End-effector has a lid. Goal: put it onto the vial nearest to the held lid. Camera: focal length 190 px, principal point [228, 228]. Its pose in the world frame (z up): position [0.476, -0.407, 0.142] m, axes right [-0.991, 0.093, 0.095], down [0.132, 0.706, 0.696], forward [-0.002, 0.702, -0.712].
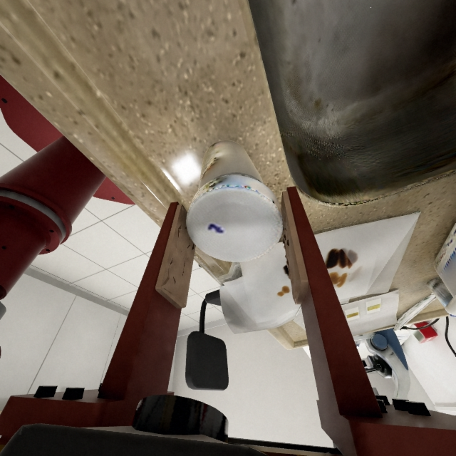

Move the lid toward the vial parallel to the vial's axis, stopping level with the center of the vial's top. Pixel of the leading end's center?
[231, 199]
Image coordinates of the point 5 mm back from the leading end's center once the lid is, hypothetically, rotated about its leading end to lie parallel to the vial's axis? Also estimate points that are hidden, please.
[236, 224]
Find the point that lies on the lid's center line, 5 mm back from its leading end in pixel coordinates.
[234, 223]
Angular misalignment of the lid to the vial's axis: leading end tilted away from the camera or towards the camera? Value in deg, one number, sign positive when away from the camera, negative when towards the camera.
7
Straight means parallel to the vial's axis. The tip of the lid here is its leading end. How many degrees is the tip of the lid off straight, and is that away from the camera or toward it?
7°, away from the camera
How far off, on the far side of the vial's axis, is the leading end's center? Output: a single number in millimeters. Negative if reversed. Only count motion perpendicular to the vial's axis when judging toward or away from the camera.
-4
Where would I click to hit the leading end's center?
[234, 217]
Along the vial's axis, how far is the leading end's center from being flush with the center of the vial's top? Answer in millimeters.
15 mm
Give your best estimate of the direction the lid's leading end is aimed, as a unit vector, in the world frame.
[-0.17, 0.11, -0.98]
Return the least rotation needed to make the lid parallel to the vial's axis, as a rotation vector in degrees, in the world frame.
[-6, -10, 0]
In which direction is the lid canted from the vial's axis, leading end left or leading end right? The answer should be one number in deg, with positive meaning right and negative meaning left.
9
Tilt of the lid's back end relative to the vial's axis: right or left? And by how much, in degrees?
Left, 9°
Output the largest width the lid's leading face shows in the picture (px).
90 px
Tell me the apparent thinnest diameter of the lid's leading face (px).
74 px
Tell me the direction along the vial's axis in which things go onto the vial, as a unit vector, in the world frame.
[0.00, 0.00, -1.00]
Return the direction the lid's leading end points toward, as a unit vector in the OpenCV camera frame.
[0.08, -0.62, 0.78]
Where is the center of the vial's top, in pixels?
[233, 205]
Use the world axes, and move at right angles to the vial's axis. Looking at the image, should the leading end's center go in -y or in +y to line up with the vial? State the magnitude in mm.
+y, 4 mm
